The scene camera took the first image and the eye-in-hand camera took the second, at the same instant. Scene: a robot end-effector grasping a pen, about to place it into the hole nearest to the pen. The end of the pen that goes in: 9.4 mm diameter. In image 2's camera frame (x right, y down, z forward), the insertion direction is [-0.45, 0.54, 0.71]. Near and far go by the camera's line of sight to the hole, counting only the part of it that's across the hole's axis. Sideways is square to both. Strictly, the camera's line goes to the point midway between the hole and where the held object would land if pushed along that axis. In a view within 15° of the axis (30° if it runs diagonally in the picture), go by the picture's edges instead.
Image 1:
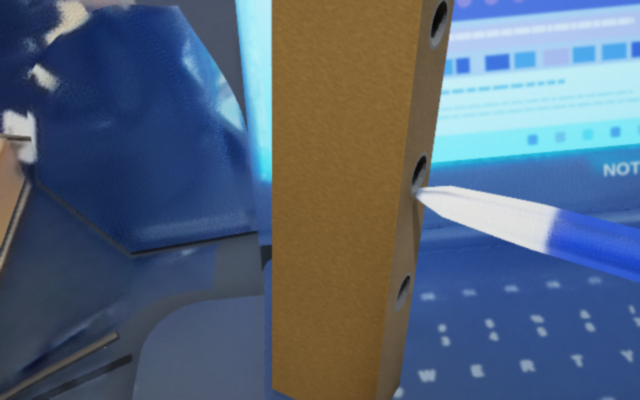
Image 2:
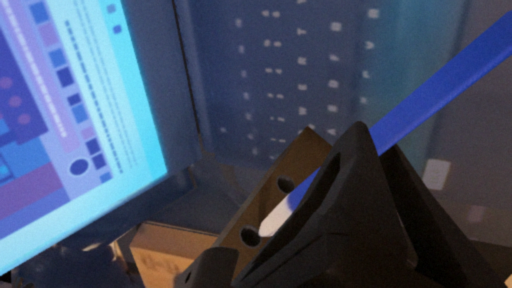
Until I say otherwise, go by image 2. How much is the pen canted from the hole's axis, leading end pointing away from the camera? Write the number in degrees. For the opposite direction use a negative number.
2
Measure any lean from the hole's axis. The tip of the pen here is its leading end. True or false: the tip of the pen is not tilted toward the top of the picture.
False
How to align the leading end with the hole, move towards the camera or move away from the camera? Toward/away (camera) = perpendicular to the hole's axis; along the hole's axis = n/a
Towards
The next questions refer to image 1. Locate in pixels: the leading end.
x=417, y=193
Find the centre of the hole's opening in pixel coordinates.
x=419, y=174
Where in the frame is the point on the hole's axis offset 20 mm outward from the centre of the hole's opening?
x=492, y=195
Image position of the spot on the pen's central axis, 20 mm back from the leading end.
x=491, y=213
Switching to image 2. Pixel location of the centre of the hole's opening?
x=250, y=236
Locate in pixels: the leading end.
x=260, y=234
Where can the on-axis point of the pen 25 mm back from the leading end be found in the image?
x=286, y=213
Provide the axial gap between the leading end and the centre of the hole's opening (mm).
1
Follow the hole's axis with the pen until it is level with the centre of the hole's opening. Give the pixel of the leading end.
x=259, y=235
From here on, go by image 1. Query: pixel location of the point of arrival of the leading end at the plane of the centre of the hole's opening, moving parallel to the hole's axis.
x=413, y=191
